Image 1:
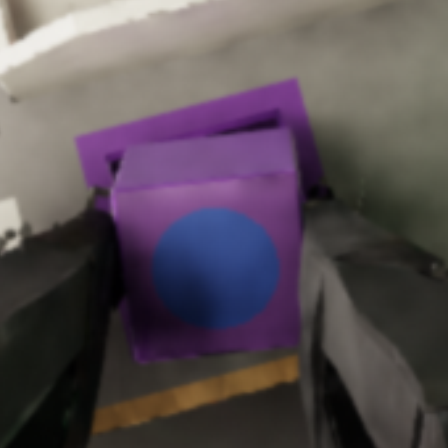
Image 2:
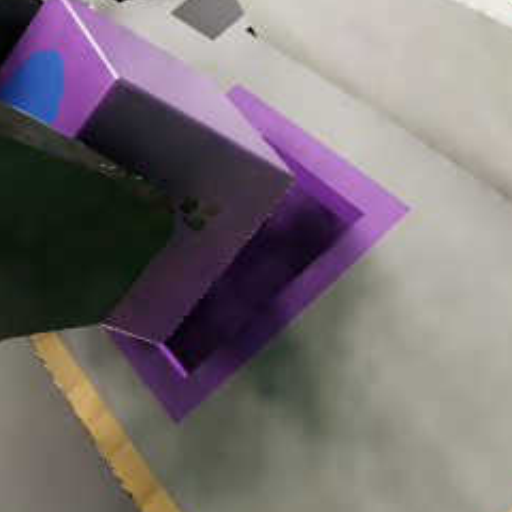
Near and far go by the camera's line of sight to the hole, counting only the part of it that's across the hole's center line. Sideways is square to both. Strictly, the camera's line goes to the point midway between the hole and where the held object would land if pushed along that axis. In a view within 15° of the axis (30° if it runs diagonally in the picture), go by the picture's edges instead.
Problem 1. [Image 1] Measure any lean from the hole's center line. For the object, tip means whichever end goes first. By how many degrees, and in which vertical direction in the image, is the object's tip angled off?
22° up
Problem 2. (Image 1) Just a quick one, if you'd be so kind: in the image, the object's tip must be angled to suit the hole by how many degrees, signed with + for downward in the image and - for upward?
+22°
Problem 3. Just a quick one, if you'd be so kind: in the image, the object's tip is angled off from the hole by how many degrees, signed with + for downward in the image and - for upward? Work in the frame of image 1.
-22°
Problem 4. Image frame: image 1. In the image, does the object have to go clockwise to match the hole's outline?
No.
